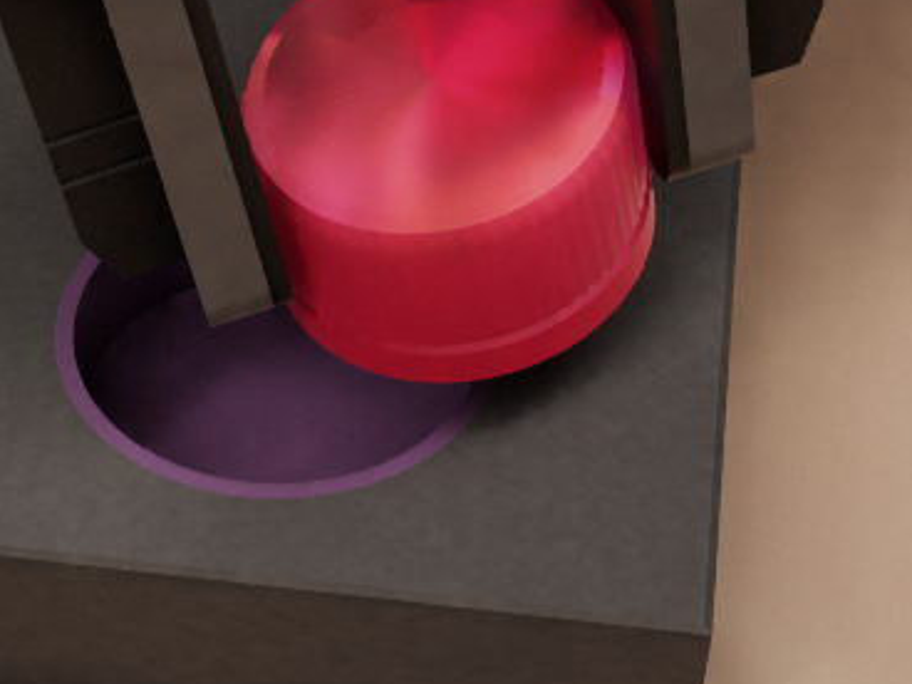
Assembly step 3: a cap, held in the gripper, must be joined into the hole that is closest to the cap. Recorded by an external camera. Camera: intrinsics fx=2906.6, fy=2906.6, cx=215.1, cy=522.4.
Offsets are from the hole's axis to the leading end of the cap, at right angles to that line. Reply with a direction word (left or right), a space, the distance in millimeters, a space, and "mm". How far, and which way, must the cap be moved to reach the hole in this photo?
left 14.2 mm

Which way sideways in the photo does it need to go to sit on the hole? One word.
left

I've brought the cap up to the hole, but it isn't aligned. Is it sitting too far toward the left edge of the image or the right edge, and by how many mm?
The right edge, 14.2 mm

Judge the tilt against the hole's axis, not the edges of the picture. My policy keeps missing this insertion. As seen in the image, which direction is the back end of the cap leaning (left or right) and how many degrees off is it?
Left, 10 degrees

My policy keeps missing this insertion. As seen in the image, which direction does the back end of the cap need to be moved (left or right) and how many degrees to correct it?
Right, 10 degrees

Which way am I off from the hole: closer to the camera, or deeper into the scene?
Deeper into the scene.

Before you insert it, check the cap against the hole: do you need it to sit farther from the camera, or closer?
Closer

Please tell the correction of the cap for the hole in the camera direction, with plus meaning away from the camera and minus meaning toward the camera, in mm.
-3.1 mm

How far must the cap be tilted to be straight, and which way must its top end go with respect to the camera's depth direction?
8 degrees, top end away from the camera
